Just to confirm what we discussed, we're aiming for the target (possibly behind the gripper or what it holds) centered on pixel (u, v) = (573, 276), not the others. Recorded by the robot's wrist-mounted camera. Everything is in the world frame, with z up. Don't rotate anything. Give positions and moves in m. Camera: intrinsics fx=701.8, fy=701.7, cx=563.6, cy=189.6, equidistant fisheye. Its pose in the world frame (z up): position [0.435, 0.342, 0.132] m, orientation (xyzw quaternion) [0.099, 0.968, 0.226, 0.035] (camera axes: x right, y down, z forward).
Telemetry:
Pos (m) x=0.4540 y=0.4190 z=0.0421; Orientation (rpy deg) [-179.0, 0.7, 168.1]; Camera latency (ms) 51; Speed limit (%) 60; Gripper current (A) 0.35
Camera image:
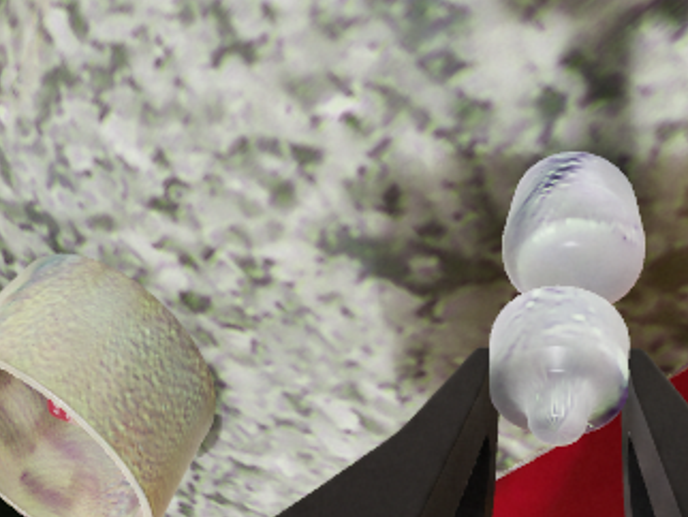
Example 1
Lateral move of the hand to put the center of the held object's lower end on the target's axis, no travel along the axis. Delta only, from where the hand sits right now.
x=-0.0015 y=0.0024 z=0.0000
